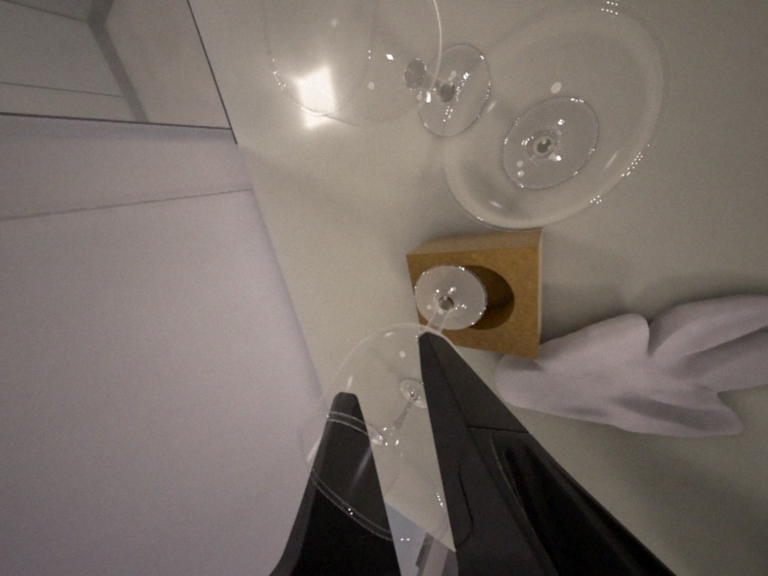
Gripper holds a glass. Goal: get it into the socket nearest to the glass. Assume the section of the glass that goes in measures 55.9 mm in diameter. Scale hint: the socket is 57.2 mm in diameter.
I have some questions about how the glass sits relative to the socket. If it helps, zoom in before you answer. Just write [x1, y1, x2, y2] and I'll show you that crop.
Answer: [220, 180, 600, 560]
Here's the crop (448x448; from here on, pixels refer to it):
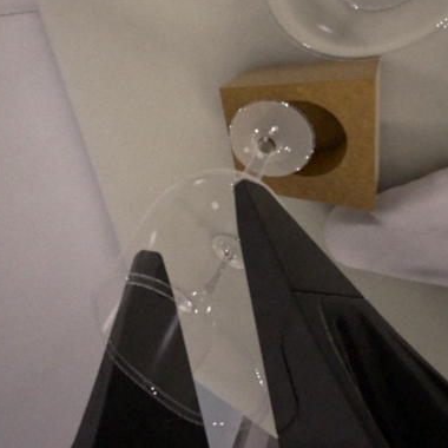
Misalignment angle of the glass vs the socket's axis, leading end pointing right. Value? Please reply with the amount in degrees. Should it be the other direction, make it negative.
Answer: -6
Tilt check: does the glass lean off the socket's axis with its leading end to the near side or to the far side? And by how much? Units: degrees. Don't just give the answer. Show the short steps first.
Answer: Leading end at (269, 138)
50 mm back along its center line: (251, 177)
If it were straight, that would be at (238, 180)
The difference has a component of 9.2 px to the near side
At about 1.38 px/mm, that's 9.2 / 1.38 = 6.7 mm
Its rear end leans asin(6.7 / 50) = 8° that way, so its leading end points to the far side
So: 8 deg to the far side
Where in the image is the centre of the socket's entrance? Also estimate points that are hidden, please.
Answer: (299, 140)
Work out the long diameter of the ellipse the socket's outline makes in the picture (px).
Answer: 91
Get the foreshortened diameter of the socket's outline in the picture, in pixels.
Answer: 74
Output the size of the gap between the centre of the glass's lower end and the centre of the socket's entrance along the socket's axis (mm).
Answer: 10.7
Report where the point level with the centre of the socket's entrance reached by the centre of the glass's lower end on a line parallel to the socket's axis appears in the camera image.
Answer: (274, 131)
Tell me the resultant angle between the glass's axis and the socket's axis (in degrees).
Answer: 10
